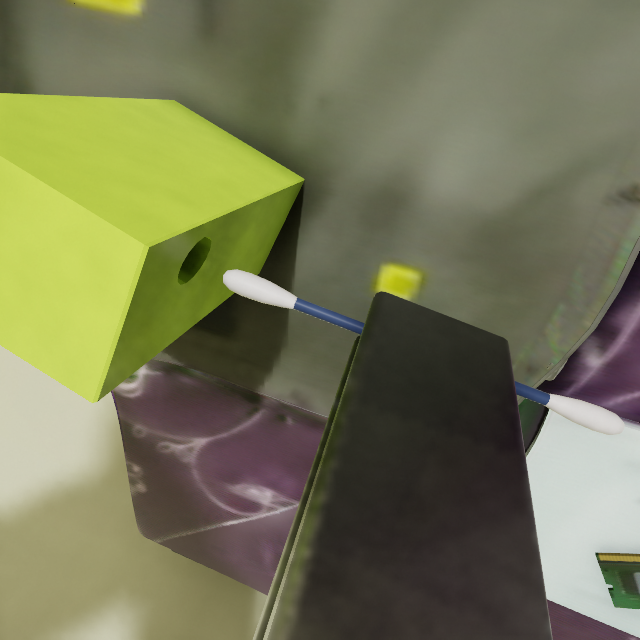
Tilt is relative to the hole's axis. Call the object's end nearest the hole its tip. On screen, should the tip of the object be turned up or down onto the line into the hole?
up
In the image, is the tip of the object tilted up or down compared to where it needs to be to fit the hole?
down
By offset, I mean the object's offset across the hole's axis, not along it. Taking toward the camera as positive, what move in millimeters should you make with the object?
5.5 mm
